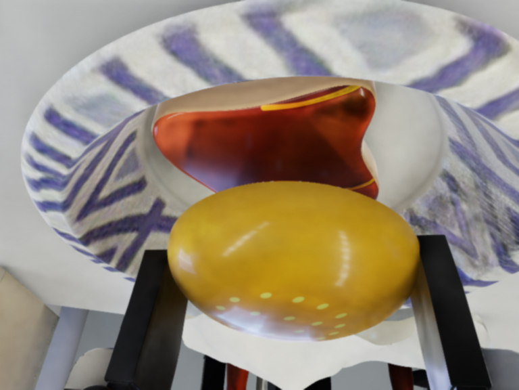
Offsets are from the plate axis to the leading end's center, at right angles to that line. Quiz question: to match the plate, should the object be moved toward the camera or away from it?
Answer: Away from it
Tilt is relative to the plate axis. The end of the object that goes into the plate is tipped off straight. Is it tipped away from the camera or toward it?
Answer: away
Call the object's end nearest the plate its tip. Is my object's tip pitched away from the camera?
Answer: Yes.
